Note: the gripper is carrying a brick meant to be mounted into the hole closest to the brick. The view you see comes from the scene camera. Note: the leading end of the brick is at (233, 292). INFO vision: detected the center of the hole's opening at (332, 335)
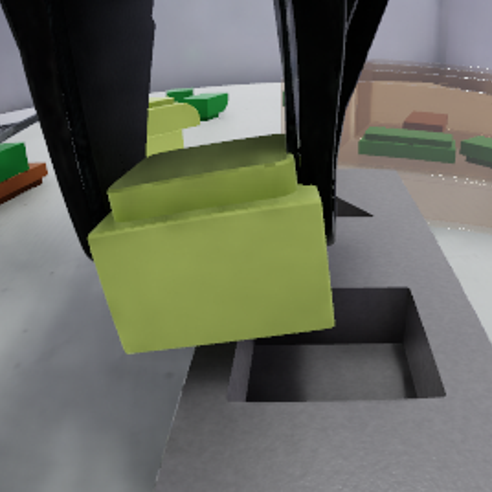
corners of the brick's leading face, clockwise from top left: (165, 266), (317, 245), (335, 328), (124, 355)
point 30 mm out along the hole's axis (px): (335, 165)
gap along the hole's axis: 7.0 mm
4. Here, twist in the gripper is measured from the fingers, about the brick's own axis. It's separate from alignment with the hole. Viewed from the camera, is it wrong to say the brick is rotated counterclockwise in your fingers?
No
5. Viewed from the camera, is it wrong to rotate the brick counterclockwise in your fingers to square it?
Yes
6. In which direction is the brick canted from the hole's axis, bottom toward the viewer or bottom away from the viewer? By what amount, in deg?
toward, 3.1 degrees
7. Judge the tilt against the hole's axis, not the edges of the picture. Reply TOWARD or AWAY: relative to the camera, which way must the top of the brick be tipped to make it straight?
TOWARD
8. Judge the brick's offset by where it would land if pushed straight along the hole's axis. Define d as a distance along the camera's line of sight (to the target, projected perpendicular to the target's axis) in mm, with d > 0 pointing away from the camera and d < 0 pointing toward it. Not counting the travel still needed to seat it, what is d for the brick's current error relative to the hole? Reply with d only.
4.5
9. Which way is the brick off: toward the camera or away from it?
Away from the camera, 4.5 mm.
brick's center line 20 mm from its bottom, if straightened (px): (223, 180)
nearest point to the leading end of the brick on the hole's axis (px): (333, 301)
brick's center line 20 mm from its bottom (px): (211, 180)
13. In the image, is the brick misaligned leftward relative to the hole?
Yes
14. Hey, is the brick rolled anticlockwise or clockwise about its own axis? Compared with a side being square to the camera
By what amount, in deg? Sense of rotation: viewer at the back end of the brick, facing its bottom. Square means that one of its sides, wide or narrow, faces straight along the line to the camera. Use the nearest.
clockwise, 9.8 degrees
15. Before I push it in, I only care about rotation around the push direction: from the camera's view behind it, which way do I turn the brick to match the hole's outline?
Clockwise
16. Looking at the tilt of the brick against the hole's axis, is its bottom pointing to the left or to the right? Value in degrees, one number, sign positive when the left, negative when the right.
-5.8
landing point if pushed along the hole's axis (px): (237, 325)
